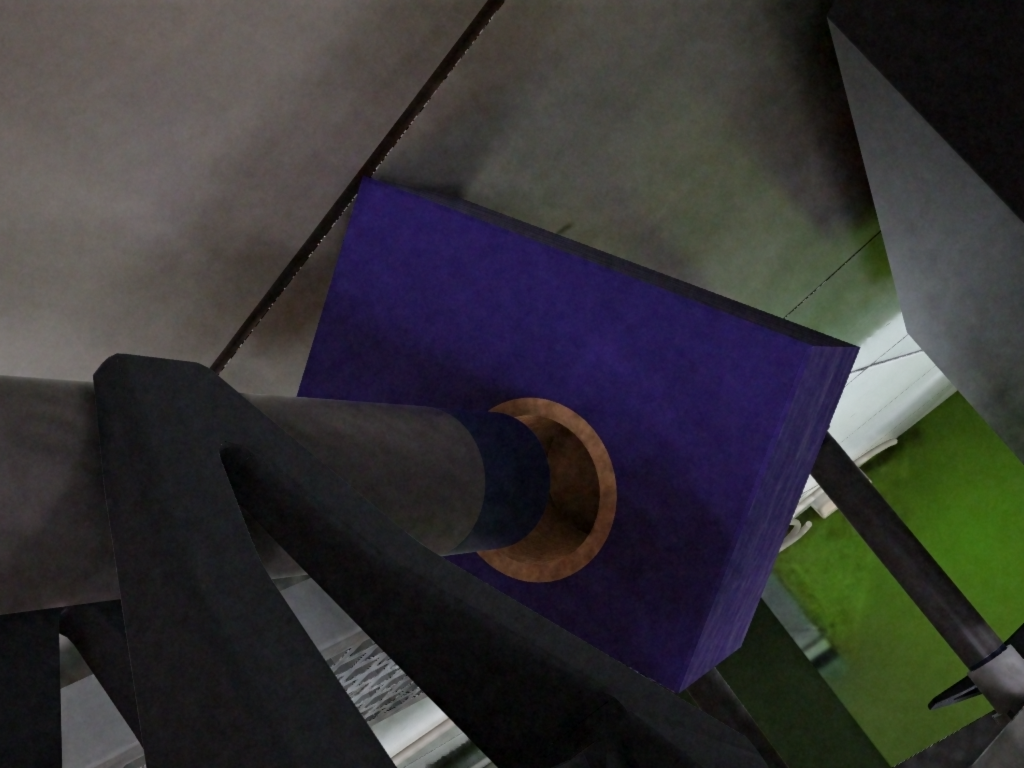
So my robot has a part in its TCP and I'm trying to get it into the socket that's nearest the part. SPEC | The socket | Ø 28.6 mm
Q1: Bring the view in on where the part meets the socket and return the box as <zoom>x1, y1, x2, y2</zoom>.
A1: <zoom>290, 210, 720, 640</zoom>
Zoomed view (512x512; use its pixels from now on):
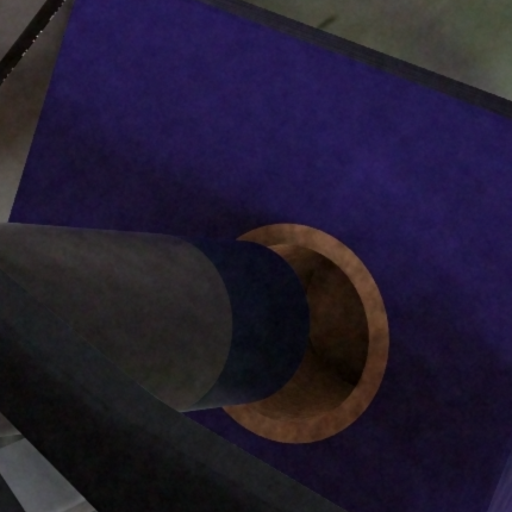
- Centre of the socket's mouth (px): [287, 333]
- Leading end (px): [239, 321]
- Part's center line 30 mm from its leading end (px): [120, 325]
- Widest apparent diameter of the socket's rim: 179 px
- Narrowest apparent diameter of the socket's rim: 157 px
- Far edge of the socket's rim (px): [212, 349]
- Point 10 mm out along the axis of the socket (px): [257, 340]
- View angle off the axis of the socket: 28 deg
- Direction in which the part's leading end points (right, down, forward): [0.49, 0.06, 0.87]
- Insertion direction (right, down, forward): [0.47, -0.02, 0.88]

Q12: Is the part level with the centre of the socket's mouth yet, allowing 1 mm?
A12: No
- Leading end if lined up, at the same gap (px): [225, 347]
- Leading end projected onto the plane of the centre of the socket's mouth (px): [299, 309]
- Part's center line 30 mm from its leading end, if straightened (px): [125, 344]

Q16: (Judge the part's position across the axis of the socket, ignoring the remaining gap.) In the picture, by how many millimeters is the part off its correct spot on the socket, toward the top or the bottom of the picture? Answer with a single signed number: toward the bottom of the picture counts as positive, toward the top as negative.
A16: -3 mm

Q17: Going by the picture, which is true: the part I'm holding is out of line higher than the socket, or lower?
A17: higher

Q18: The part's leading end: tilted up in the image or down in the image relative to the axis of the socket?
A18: Down

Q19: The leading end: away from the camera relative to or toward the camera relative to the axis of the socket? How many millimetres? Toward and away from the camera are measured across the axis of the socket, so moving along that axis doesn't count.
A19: Toward, 3 mm

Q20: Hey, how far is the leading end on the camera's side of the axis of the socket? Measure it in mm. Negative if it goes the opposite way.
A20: 3

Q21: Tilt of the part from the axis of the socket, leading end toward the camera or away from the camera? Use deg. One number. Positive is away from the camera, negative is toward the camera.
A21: 0

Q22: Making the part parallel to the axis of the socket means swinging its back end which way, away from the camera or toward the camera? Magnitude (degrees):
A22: 0 deg
